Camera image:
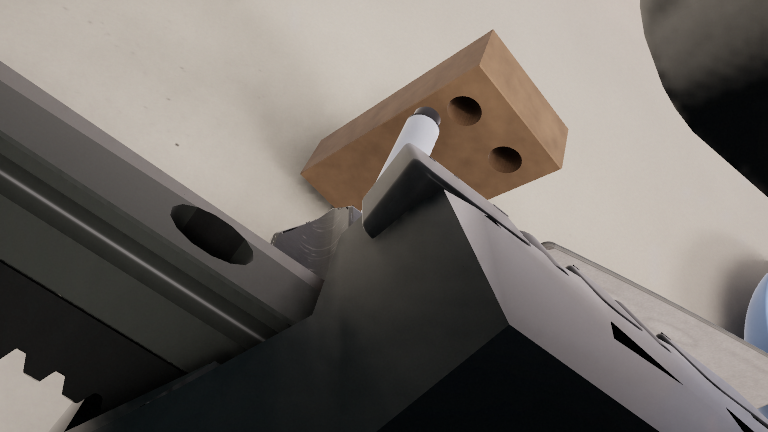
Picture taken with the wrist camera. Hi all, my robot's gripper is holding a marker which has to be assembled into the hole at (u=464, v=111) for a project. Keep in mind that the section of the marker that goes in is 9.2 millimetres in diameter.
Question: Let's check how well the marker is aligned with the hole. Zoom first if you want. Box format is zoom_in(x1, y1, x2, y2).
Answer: zoom_in(330, 20, 500, 190)
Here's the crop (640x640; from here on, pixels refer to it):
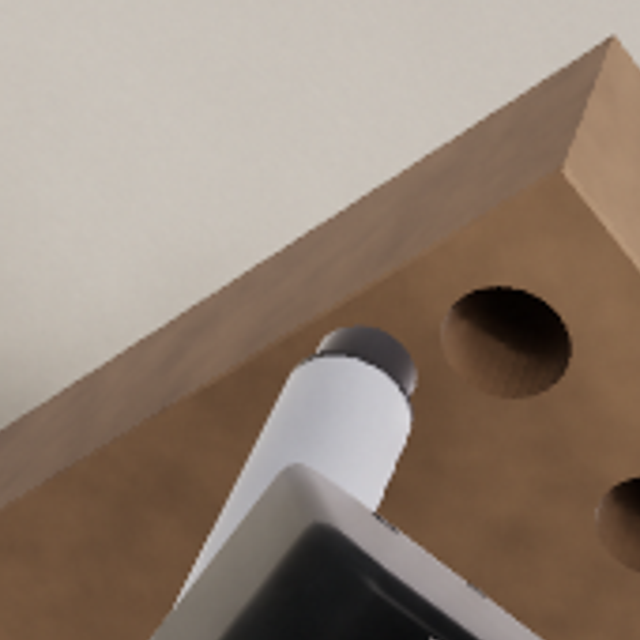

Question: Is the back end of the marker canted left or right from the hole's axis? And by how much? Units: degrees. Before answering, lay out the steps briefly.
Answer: Leading end at (367, 364)
10 mm back along its center line: (329, 447)
If it were straight, that would be at (330, 447)
The difference has a component of 1.3 px left
At about 14.64 px/mm, that's 1.3 / 14.64 = 0.1 mm
Its back end leans asin(0.1 / 10) = 1° that way, so its leading end points right
Answer: left, 1 degree

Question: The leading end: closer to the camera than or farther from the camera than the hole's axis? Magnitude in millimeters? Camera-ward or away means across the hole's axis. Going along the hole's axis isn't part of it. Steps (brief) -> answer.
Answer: Leading end at (367, 364), hole at (505, 343)
Gap along the axis ≈ 15.2 mm
Pushed straight in, it lands at (418, 250)
Its miss has a component of 53.8 px closer to the camera
Scale that way ≈ 10.93 px/mm
Offset = 53.8 / 10.93 = 4.9 mm
Answer: closer, 4.9 mm

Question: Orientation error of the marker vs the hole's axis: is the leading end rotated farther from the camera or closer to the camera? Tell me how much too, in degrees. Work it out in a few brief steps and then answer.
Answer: If it were straight, the marker would be seen about 38° from end-on
It's seen about 38° from end-on
Its back end leans 38 - 38 = 0°
Answer: 0 degrees

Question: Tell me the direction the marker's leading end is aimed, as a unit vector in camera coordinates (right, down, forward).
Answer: [0.31, -0.68, 0.67]
